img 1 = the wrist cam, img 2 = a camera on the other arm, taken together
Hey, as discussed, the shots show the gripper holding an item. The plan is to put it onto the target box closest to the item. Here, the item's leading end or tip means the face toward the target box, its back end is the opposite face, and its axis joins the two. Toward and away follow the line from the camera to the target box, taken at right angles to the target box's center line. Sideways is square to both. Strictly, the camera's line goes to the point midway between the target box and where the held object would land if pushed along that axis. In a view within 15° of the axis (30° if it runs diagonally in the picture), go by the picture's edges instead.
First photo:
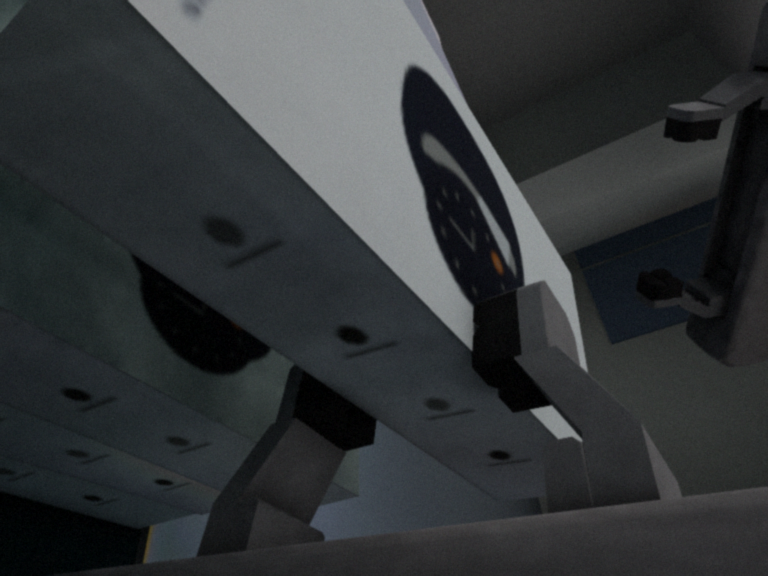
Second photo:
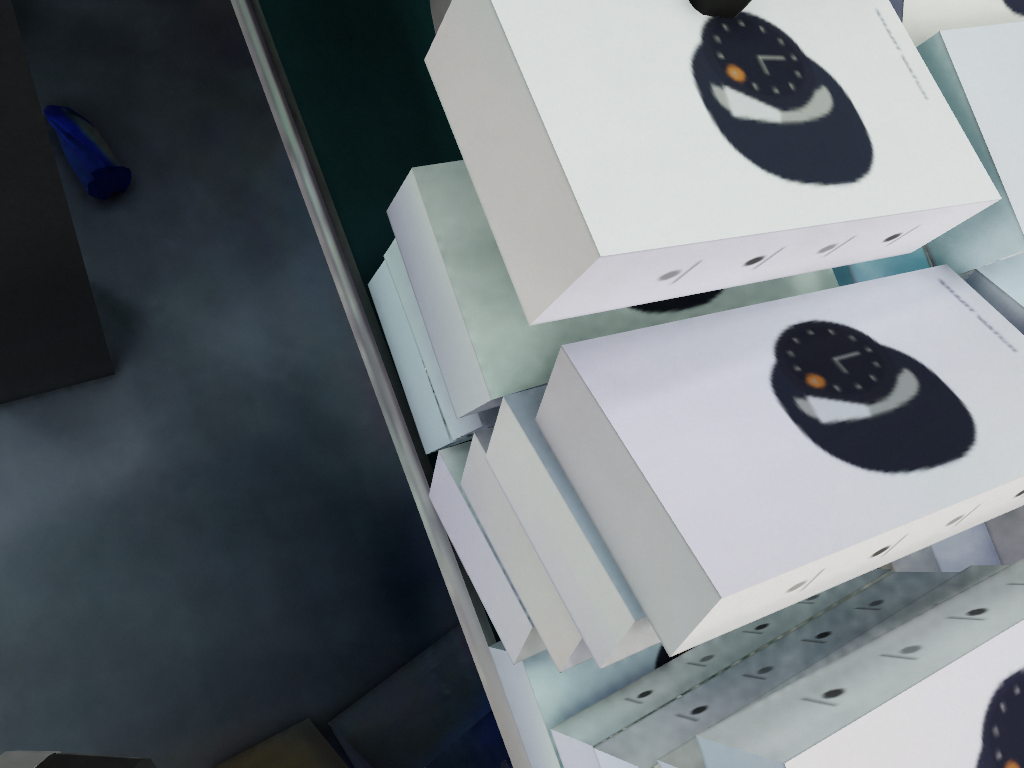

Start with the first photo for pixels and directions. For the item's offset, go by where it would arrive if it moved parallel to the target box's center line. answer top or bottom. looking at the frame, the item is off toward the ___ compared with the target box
bottom
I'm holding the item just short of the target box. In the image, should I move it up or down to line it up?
up
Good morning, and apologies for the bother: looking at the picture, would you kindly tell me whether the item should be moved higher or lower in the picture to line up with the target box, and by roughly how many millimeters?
Higher, by 10.7 mm
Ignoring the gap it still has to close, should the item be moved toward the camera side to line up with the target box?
Yes
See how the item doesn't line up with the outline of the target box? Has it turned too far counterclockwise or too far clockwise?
clockwise
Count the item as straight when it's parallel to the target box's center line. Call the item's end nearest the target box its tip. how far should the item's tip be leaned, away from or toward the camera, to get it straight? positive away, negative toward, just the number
-10°
